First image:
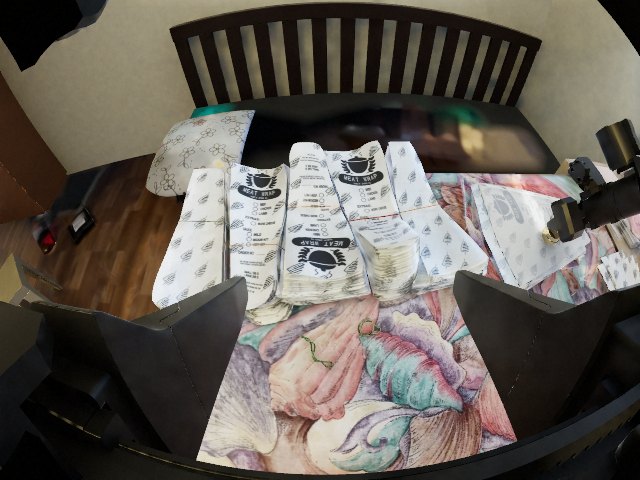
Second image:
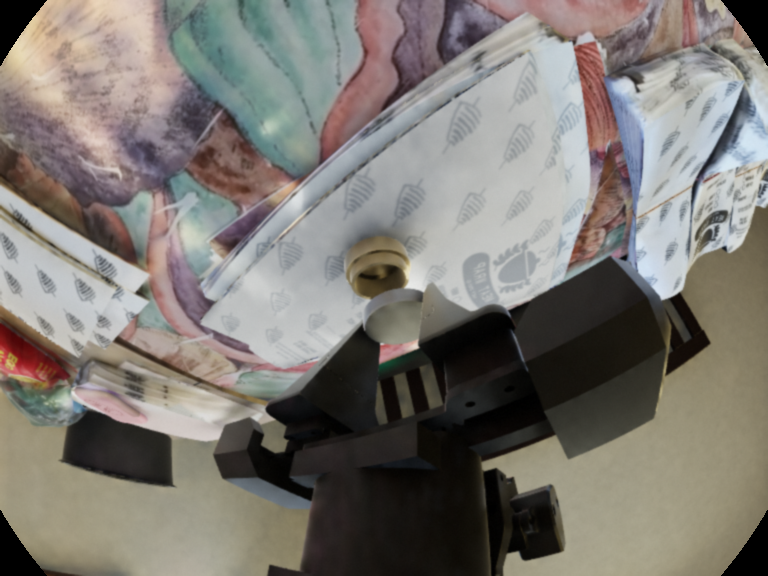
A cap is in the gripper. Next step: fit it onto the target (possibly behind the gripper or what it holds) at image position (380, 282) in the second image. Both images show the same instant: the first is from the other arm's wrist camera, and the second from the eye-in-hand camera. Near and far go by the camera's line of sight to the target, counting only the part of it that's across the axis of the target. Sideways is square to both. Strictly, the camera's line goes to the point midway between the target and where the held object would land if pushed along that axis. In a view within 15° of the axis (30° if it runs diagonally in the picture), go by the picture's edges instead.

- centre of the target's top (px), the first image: [553, 232]
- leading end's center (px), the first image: [557, 224]
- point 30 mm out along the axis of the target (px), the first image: [562, 223]
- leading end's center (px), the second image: [398, 312]
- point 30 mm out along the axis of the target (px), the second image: [390, 326]
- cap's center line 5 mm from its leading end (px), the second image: [400, 320]
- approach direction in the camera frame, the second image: [-0.18, -0.78, 0.61]
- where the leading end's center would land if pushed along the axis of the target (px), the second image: [391, 283]
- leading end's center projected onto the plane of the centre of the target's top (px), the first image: [551, 230]
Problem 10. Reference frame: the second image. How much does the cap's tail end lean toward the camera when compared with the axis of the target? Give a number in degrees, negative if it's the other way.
6
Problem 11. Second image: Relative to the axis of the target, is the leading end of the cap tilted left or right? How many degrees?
right, 2 deg
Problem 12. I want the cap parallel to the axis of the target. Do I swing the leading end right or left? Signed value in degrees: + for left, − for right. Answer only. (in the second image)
2
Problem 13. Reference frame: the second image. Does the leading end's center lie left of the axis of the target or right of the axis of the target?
right
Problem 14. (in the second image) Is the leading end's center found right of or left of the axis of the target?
right
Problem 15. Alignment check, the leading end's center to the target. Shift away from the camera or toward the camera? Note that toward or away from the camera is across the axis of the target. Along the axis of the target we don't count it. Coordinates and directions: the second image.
toward
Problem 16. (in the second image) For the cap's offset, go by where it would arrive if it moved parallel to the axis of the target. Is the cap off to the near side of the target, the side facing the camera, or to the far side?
far
